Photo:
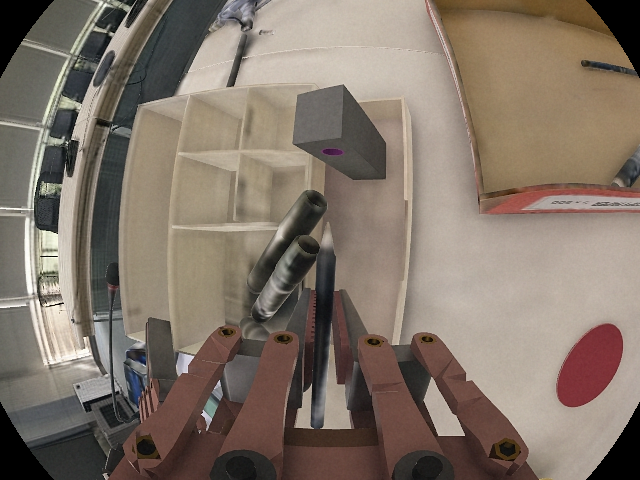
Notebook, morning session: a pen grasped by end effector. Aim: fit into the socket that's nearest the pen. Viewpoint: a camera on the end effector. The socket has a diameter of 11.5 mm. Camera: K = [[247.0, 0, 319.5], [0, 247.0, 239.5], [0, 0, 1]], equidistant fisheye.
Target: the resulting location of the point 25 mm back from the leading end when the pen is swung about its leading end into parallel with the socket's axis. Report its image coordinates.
[325, 267]
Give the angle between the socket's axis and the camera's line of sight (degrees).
71
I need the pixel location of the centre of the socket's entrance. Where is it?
[332, 152]
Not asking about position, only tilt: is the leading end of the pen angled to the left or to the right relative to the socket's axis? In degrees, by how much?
1 deg left
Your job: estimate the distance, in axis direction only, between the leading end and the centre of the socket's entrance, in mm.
40.2
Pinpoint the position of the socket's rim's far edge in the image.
[332, 155]
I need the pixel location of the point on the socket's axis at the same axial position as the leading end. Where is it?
[328, 222]
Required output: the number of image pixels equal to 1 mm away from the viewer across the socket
0.6
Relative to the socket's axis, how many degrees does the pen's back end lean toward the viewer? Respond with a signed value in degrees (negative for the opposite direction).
-1
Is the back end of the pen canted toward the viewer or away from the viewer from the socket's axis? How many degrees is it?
1 deg away
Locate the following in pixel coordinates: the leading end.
[328, 221]
